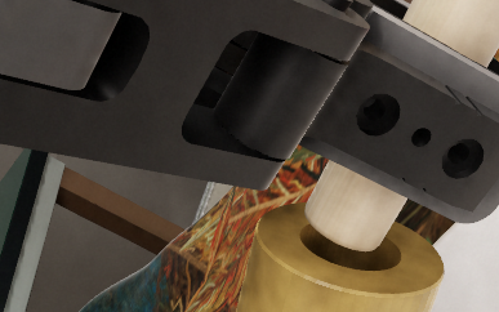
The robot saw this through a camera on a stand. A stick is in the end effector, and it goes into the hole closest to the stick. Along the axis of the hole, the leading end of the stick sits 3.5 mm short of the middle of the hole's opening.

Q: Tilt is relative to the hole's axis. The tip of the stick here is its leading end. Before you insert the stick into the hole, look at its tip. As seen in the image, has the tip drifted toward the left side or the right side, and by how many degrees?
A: The left side, 12.7 degrees
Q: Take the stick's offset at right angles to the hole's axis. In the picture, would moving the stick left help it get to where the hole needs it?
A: No
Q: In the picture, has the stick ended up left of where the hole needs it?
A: Yes
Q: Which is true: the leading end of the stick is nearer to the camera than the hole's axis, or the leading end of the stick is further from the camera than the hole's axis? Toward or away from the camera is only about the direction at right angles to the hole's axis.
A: Nearer
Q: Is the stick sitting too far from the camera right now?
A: No
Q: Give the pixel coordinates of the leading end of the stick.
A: (339, 231)
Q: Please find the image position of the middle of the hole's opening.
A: (350, 244)
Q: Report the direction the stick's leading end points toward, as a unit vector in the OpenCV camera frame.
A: [-0.37, 0.75, 0.54]
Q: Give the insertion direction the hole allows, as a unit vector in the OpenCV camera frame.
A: [-0.15, 0.80, 0.58]
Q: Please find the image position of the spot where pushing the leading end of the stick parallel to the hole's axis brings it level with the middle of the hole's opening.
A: (334, 248)
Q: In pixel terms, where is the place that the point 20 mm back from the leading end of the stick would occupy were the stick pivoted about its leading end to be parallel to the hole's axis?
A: (369, 124)
